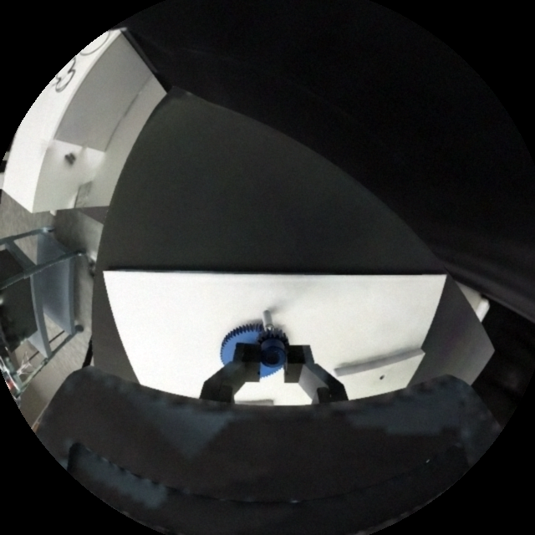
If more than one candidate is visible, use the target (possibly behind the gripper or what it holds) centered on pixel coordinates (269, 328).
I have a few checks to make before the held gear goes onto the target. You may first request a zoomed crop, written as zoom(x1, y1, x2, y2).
zoom(230, 300, 330, 400)
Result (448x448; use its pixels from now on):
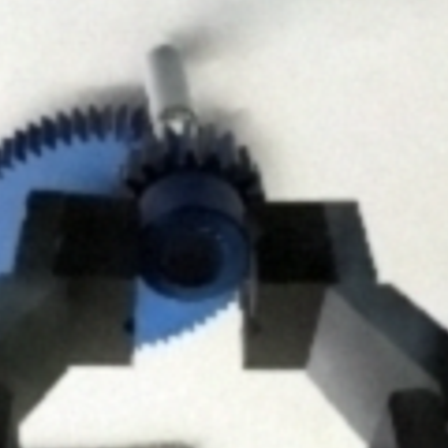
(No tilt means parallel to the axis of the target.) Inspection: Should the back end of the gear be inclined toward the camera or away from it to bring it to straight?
The back end should be inclined 11.8° away from the camera.
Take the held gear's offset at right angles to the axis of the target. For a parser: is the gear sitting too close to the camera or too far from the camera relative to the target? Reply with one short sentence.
It is too close to the camera.
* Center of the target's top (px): x=176, y=126
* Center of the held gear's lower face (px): x=187, y=185
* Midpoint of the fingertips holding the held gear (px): x=190, y=225
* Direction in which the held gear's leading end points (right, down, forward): [-0.01, -0.10, 1.00]
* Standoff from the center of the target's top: 18.9 mm
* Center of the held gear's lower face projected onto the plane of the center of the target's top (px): x=174, y=116
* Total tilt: 12.2°
